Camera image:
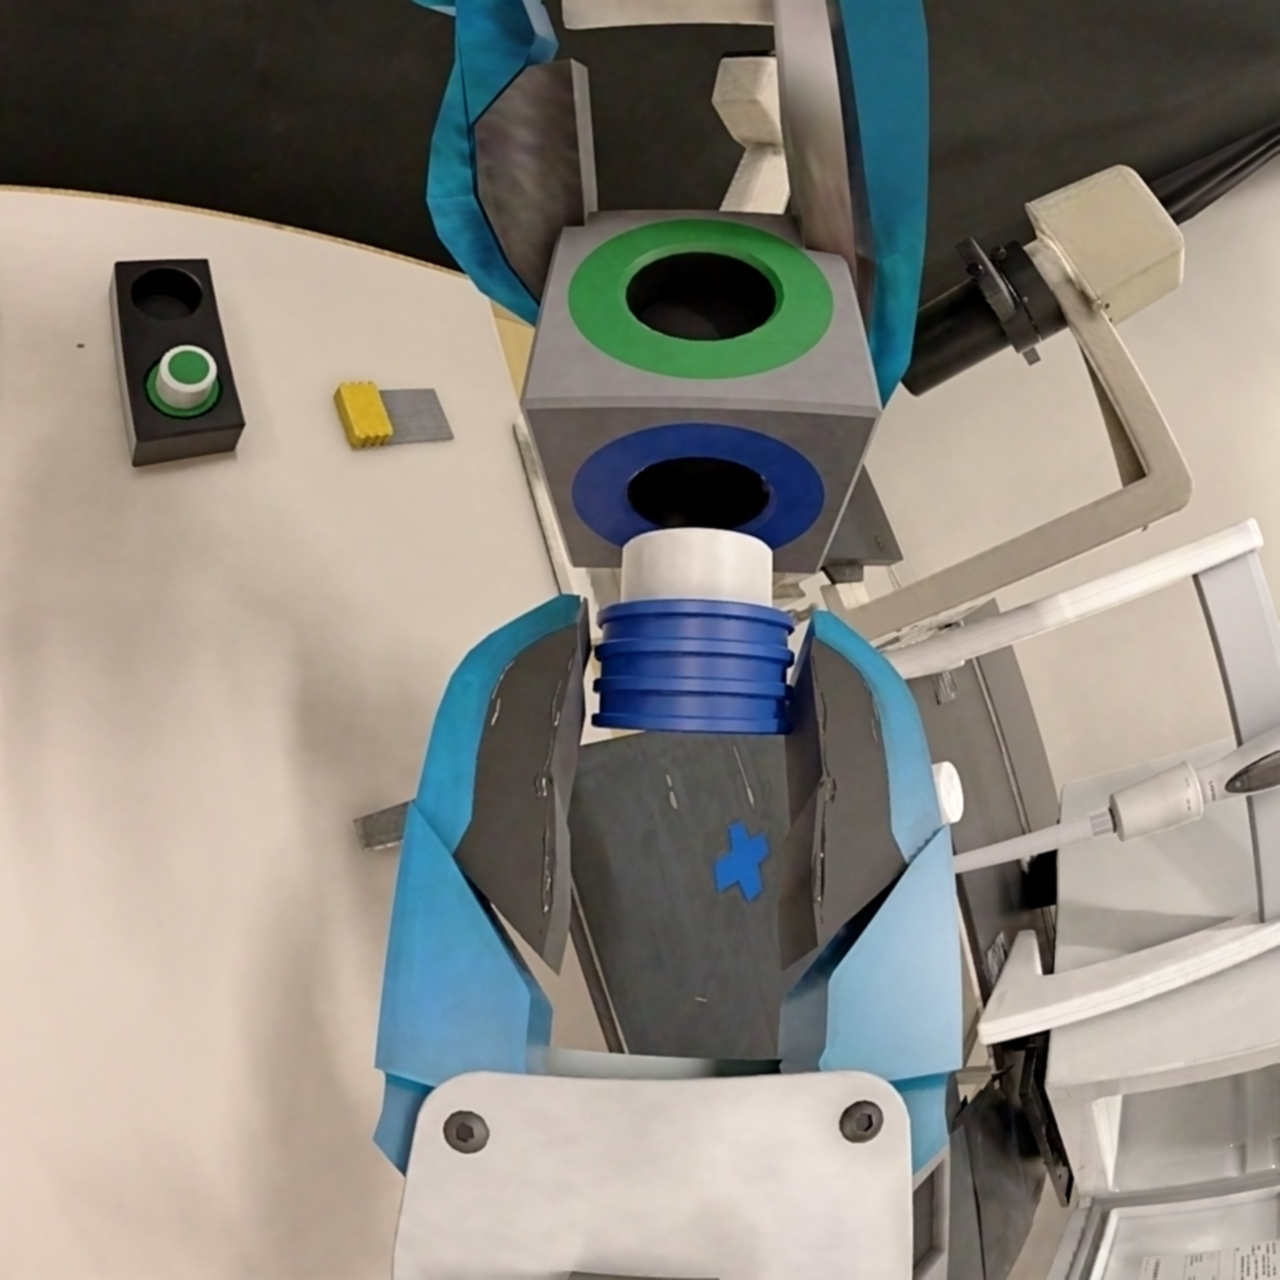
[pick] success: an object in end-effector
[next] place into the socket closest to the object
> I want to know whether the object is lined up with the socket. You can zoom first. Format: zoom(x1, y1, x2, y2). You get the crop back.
zoom(500, 310, 1010, 820)
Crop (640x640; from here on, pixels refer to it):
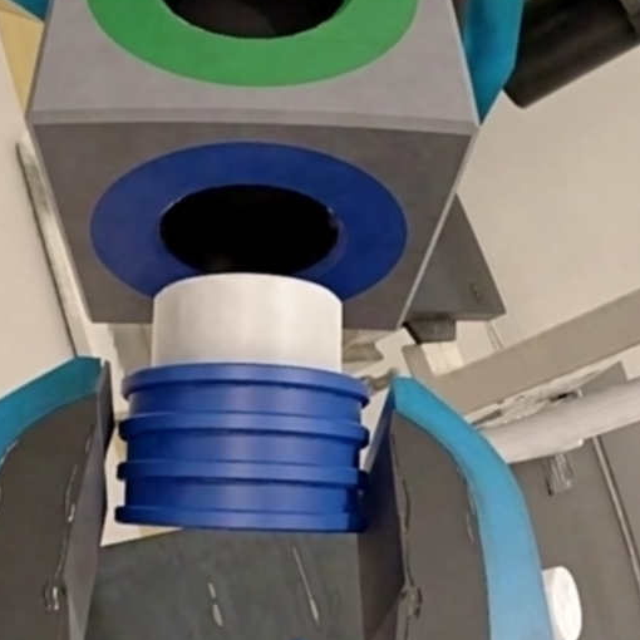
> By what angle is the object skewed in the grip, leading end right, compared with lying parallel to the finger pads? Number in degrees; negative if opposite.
-1
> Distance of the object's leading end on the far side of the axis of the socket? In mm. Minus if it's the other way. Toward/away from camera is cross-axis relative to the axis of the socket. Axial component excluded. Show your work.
Leading end at (248, 299), socket at (248, 242)
Gap along the axis ≈ 13.6 mm
Pushed straight in, it lands at (248, 233)
Its miss has a component of 9.1 px towards the camera
Scale that way ≈ 3.0 px/mm
Offset = 9.1 / 3.0 = 3.0 mm
Final answer: -3.0
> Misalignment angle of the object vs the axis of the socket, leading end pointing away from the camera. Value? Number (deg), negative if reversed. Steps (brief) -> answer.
If it were straight, the object would be seen about 61° from end-on
It's seen about 75° from end-on
Its rear end leans 75 - 61 = 14° away from the camera, so its leading end points towards the camera
Final answer: -14
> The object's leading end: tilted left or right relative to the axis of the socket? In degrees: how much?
Right, 1°
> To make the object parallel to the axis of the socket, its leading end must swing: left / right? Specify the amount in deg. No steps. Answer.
Left, 1°
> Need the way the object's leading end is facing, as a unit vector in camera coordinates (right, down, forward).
[0.04, -0.99, 0.12]
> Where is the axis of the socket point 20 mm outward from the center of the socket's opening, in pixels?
(247, 340)
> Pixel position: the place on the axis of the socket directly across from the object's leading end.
(247, 307)
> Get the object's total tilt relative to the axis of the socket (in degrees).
14°
